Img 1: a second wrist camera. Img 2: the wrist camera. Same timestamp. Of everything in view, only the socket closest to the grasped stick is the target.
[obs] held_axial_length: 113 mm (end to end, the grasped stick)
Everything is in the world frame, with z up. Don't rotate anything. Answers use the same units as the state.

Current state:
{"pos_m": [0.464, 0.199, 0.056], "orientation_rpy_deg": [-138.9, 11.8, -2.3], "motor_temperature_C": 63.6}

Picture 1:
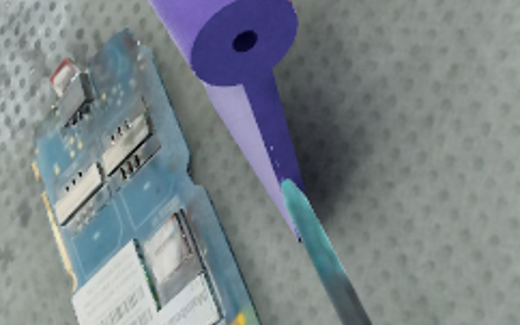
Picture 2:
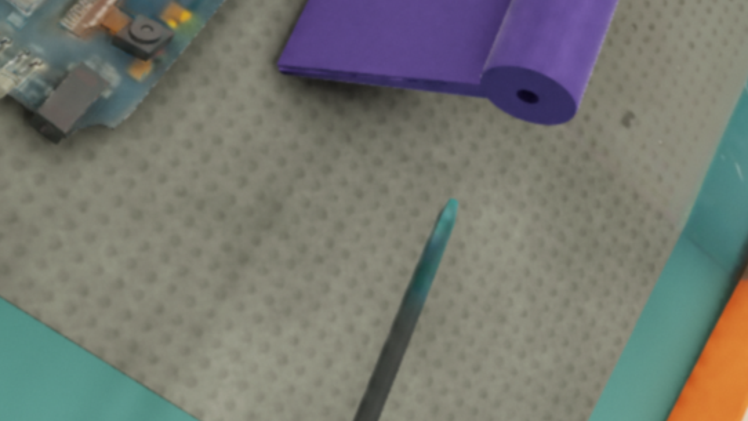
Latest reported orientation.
[-138.9, 11.8, -2.3]

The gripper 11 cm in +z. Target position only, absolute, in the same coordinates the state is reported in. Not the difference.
[0.464, 0.199, 0.166]
